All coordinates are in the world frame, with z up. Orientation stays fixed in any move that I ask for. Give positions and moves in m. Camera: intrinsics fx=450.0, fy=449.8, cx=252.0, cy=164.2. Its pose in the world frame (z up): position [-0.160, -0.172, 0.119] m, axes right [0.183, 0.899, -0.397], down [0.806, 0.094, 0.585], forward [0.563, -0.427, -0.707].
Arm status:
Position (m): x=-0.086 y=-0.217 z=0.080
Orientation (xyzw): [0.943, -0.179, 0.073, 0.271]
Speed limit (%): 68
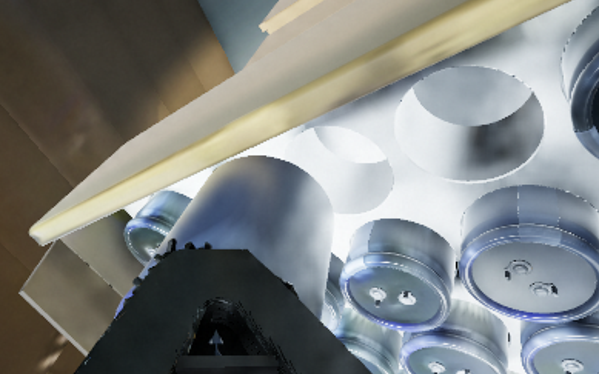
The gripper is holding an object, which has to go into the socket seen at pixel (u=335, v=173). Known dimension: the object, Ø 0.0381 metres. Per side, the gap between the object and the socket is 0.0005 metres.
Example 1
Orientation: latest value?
[0.943, -0.179, 0.073, 0.271]
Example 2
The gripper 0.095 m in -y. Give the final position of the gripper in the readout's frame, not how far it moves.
x=-0.086 y=-0.312 z=0.080
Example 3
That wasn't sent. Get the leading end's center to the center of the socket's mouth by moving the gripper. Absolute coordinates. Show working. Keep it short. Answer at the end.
Now at x=-0.086 y=-0.217 z=0.080
Move by x=0.016 y=0.007 z=-0.042
x: -0.086 + 0.016 = -0.070
y: -0.217 + 0.007 = -0.210
z: 0.080 - 0.042 = 0.038
So: x=-0.070 y=-0.210 z=0.038
